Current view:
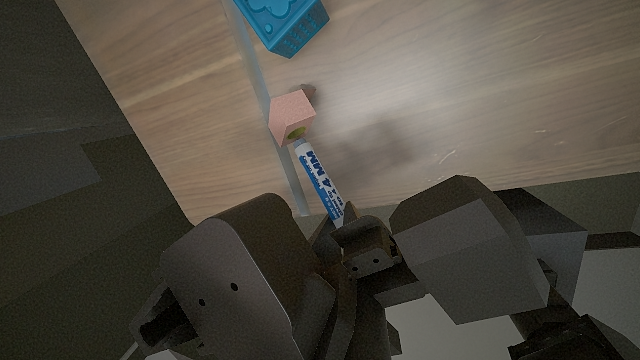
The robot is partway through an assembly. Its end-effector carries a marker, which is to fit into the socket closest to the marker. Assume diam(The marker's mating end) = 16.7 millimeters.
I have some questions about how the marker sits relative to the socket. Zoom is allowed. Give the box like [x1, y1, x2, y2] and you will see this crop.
[260, 100, 360, 200]
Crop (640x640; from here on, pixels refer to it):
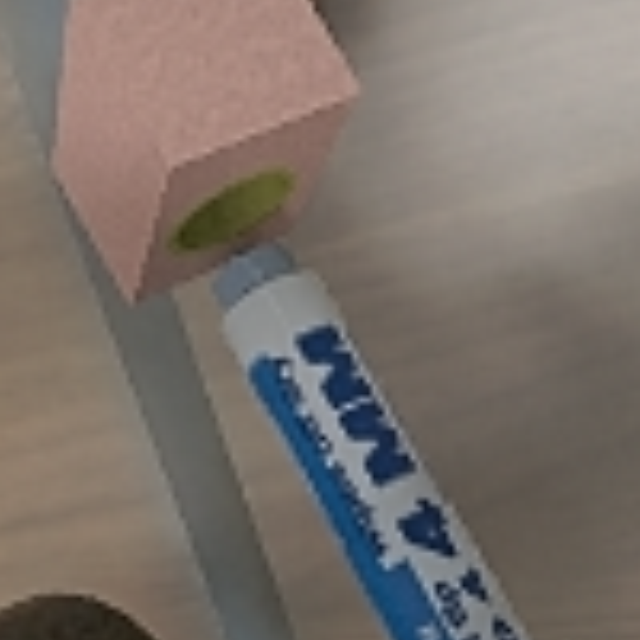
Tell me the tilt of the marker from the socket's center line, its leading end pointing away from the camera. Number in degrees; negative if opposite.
4.8
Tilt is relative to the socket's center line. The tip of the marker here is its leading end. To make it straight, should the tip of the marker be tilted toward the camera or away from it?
The tip should be tilted 4.8° toward the camera.
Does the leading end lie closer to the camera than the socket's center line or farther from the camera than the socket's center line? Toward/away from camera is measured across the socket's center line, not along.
farther
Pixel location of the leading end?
[239, 248]
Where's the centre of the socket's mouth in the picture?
[232, 213]
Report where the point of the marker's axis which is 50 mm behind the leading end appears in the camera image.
[399, 532]
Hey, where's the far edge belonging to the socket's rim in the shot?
[242, 230]
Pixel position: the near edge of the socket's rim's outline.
[221, 193]
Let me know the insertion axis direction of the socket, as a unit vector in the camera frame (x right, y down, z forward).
[-0.50, -0.86, 0.07]
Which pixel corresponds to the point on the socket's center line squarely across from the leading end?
[237, 222]
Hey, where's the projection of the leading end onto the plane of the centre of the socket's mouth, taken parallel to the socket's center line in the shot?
[234, 240]
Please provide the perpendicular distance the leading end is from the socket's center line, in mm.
11.6 mm
